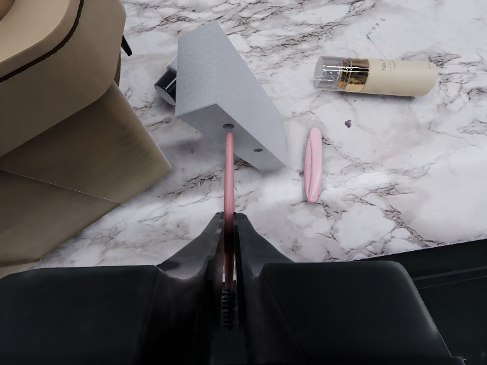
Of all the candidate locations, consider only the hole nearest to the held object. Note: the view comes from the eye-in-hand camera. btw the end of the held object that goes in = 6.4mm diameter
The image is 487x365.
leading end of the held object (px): (229, 133)
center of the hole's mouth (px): (228, 126)
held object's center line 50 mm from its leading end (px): (229, 209)
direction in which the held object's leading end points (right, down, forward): [-0.01, -0.98, 0.18]
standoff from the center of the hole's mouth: 1 mm
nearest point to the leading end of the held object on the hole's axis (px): (228, 128)
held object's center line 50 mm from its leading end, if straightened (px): (230, 209)
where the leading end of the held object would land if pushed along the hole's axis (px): (229, 131)

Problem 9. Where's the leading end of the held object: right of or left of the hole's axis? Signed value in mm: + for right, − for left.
0

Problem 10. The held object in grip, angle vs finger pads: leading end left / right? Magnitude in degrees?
right, 1°

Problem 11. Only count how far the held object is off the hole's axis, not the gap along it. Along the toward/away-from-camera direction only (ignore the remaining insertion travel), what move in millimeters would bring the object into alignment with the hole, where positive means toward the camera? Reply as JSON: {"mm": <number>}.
{"mm": 6}

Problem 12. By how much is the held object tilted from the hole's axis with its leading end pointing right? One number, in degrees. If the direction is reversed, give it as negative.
1

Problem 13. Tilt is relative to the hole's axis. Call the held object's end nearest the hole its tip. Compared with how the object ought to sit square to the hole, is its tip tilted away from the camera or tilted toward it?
Toward it

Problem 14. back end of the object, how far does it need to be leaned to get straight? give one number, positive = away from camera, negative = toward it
-4°
